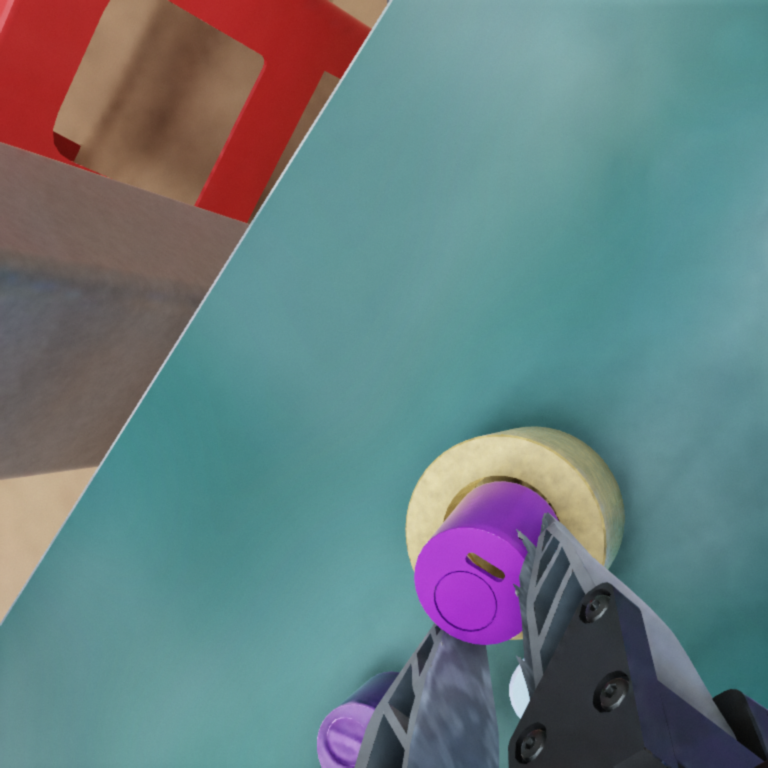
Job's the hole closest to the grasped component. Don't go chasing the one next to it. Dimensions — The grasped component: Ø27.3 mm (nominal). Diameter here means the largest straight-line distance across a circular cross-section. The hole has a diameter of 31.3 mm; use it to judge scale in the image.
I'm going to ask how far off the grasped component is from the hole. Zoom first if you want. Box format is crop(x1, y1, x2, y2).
crop(350, 340, 640, 630)
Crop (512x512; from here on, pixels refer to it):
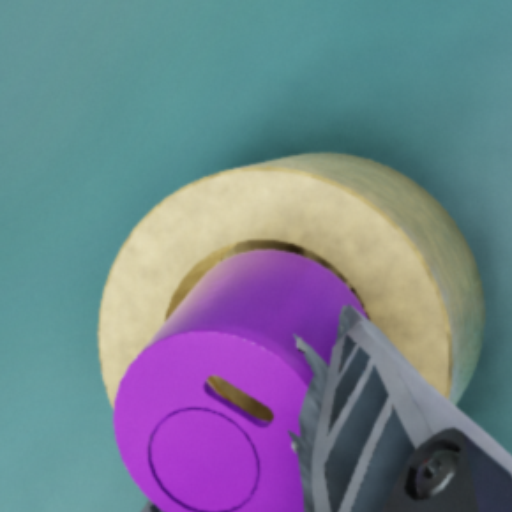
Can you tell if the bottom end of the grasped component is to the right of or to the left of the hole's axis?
Right
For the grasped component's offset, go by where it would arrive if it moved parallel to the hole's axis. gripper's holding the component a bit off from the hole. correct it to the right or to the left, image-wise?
to the left
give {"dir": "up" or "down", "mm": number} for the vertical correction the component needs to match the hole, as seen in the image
{"dir": "down", "mm": 2.1}
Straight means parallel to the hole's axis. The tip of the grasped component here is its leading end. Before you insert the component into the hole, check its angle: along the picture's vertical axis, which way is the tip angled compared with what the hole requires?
Up
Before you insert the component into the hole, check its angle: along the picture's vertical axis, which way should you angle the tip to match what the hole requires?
Down
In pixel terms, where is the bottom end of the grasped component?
[277, 341]
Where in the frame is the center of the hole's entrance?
[266, 348]
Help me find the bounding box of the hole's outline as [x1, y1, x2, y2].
[162, 239, 375, 456]
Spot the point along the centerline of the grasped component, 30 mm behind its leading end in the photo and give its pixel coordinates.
[218, 436]
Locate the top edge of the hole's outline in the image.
[266, 239]
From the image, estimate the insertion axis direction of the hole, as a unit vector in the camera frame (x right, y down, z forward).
[0.37, 0.00, 0.93]
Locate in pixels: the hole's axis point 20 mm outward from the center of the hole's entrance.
[229, 374]
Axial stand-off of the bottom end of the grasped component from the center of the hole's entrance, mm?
5.5 mm
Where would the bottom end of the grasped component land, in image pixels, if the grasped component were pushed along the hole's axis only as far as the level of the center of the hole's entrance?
[286, 335]
